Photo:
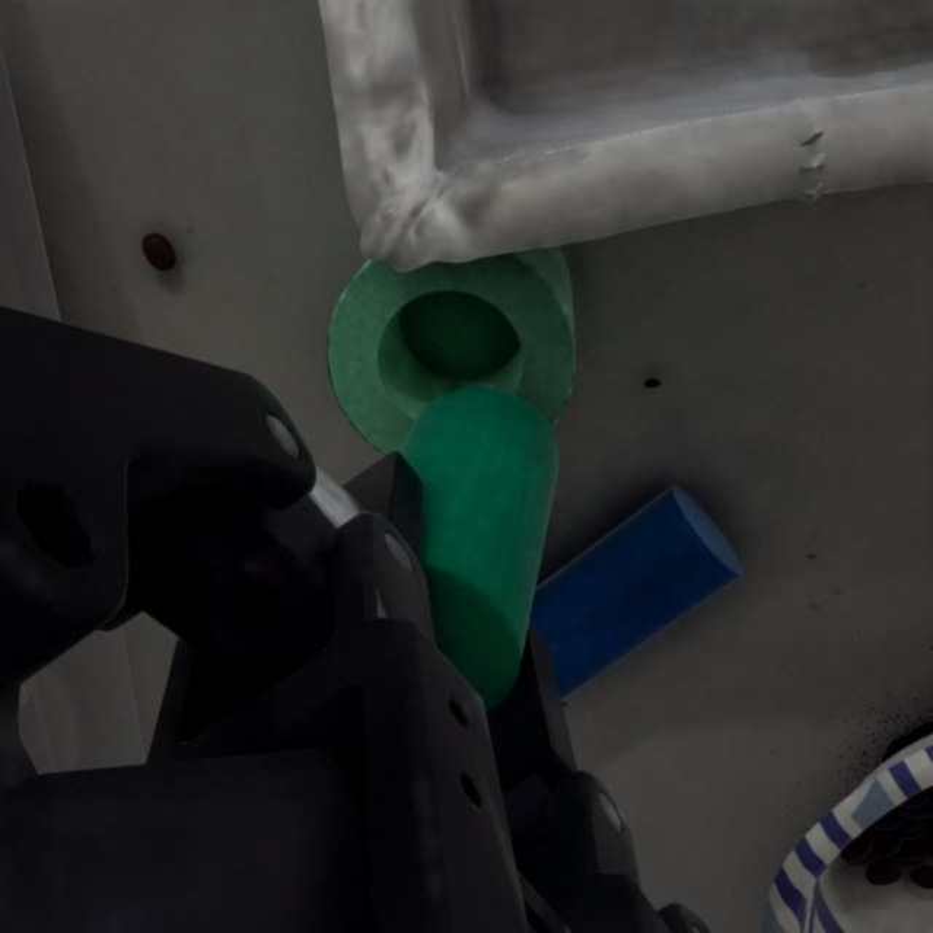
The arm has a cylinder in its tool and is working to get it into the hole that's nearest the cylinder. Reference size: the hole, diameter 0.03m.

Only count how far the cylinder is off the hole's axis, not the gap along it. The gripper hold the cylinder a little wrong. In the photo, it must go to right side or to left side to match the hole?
Left side
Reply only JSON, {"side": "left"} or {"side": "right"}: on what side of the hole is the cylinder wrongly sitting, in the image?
{"side": "right"}
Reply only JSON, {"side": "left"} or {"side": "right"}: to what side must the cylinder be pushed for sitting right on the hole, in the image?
{"side": "left"}
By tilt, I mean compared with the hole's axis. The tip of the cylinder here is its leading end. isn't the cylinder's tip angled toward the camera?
yes
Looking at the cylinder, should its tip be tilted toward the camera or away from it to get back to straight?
away
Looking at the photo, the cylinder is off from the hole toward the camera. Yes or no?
No
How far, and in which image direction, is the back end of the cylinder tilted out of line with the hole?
4° to the left
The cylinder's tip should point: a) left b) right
a
